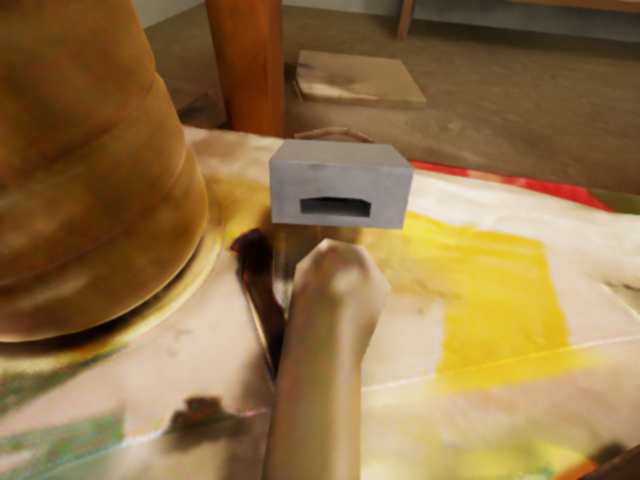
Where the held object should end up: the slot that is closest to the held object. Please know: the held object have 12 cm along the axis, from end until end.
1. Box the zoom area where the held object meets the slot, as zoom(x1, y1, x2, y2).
zoom(130, 90, 520, 480)
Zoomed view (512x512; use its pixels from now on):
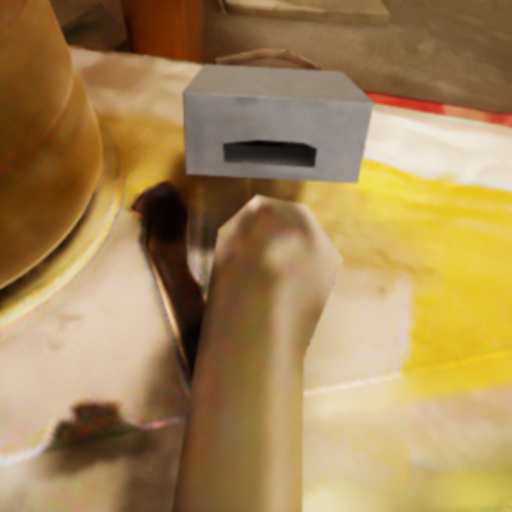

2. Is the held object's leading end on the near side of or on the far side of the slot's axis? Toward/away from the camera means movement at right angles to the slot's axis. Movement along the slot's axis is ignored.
Near side

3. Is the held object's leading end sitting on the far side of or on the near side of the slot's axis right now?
Near side

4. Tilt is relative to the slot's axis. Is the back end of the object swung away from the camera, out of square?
Yes

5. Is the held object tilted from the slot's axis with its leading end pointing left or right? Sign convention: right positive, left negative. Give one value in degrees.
4

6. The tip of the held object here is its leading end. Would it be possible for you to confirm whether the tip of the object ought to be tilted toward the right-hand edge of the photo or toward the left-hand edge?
It ought to be tilted toward the left-hand edge.

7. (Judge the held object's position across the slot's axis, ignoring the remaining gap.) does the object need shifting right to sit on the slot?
no
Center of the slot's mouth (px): (269, 153)
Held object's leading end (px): (278, 201)
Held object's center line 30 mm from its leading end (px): (273, 421)
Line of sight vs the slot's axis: 21°
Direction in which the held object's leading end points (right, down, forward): [0.07, -0.73, 0.68]
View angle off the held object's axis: 48°
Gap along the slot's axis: 2.2 cm
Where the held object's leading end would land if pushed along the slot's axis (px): (273, 149)
